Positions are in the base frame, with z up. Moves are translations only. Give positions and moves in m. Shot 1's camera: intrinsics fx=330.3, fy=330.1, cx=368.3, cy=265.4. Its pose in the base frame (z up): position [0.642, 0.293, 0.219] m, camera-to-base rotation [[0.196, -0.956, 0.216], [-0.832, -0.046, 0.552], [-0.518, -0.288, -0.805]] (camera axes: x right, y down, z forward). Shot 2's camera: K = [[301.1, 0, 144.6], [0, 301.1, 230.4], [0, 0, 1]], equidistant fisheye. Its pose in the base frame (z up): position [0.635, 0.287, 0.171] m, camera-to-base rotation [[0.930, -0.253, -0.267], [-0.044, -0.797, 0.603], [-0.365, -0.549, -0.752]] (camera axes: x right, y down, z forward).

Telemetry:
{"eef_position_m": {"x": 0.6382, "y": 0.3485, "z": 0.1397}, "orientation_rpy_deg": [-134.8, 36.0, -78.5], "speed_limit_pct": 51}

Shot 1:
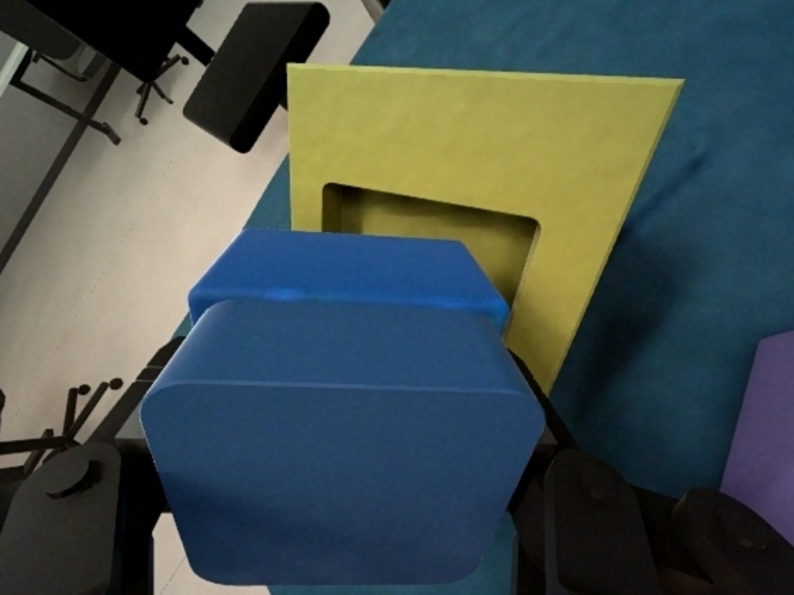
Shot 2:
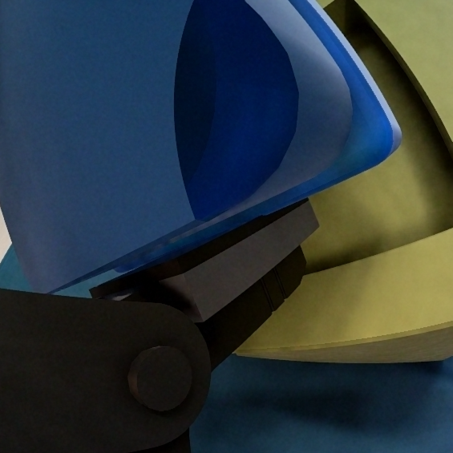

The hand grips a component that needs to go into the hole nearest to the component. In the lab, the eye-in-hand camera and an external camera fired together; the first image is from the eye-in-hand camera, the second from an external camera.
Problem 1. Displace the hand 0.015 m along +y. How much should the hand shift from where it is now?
{"x": 0.0000, "y": 0.0150, "z": 0.0000}
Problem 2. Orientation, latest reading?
[-134.8, 36.0, -78.5]
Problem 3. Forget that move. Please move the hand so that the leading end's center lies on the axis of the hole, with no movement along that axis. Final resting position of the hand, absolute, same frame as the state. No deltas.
{"x": 0.6427, "y": 0.3337, "z": 0.1406}
